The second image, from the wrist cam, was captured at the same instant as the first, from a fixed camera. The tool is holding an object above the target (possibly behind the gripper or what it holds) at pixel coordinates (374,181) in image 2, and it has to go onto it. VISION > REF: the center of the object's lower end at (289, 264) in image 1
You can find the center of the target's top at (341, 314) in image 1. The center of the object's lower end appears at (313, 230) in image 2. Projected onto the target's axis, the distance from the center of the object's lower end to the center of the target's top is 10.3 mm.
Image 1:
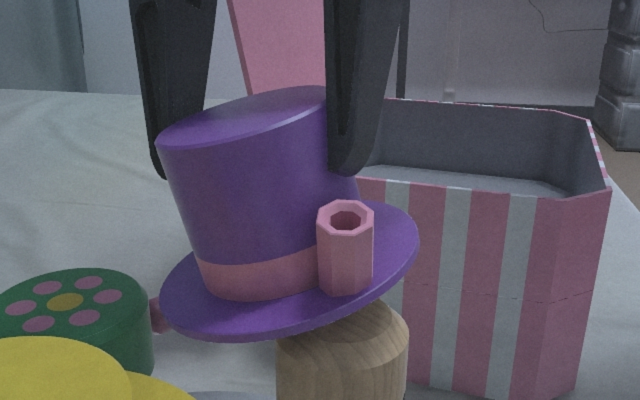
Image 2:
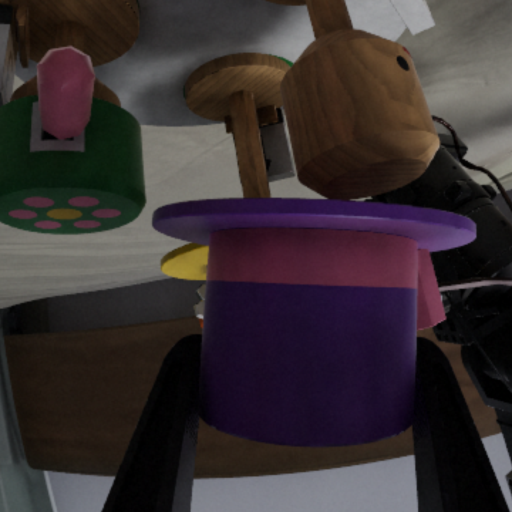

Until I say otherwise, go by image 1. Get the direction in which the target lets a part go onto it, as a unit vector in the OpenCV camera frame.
[-0.01, 0.93, 0.37]
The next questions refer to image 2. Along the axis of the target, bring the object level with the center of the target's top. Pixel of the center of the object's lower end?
(305, 190)
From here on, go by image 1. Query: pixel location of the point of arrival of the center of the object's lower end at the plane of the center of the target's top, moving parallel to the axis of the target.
(290, 294)
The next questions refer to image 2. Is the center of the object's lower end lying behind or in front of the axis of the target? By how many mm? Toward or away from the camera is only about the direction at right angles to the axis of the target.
6 mm in front
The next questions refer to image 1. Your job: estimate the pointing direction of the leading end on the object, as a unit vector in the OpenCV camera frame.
[0.25, 0.90, 0.35]
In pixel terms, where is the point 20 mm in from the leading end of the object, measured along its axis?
(270, 201)
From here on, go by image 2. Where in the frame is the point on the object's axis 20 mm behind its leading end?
(310, 313)
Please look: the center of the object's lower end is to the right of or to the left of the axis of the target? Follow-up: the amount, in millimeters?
17 mm left
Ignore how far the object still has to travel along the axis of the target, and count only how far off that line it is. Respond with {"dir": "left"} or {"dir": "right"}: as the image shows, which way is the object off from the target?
{"dir": "left"}
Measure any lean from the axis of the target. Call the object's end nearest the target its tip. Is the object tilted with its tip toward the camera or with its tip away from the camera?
It's tilted 4° with its tip toward the camera.
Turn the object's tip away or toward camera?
away
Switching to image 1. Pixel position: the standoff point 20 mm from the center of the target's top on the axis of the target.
(343, 250)
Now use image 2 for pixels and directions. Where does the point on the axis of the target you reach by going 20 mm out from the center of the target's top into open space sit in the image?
(393, 255)
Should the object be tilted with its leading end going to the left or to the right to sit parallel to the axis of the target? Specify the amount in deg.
14° left
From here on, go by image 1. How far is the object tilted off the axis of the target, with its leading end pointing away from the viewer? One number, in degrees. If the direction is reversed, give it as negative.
-1
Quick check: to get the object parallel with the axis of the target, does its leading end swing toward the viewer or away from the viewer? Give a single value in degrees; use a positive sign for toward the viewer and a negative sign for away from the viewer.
-1
